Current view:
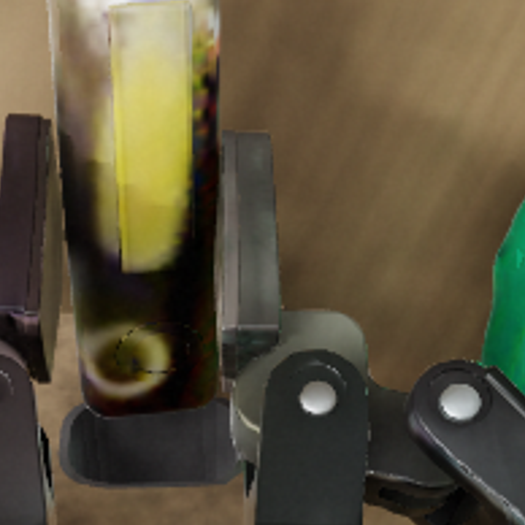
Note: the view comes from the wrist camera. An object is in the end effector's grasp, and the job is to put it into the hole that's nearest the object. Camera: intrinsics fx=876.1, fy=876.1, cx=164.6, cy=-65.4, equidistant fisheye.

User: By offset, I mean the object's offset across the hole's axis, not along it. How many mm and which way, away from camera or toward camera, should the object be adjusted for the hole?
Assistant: 9 mm toward the camera.

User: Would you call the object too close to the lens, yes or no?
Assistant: No
